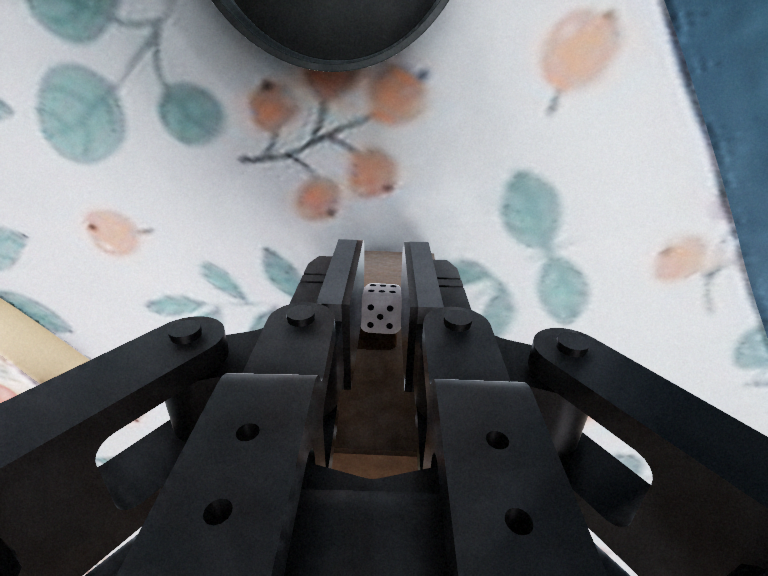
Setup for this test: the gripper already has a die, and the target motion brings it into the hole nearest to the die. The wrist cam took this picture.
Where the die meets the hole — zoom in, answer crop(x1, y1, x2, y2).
crop(340, 260, 450, 370)
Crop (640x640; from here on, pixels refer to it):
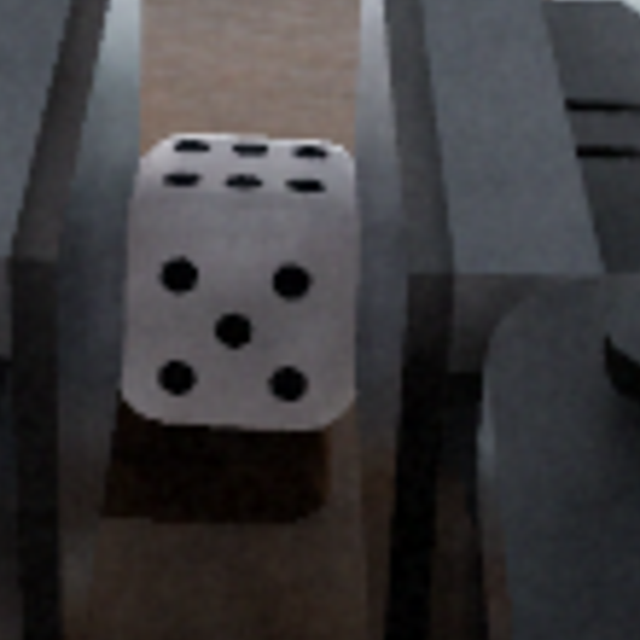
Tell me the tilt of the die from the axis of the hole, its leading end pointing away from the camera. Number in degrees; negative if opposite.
-8.9
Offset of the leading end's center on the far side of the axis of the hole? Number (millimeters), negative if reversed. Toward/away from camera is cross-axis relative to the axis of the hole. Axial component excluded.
0
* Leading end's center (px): (240, 389)
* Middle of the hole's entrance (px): (190, 434)
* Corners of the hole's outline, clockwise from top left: (65, 350), (330, 361), (329, 528), (35, 515)
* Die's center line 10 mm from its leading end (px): (246, 207)
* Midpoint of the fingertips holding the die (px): (245, 137)
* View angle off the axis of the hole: 53.7 degrees
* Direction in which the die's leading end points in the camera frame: [-0.03, 0.93, 0.36]
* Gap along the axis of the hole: 3 mm
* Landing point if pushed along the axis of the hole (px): (239, 434)
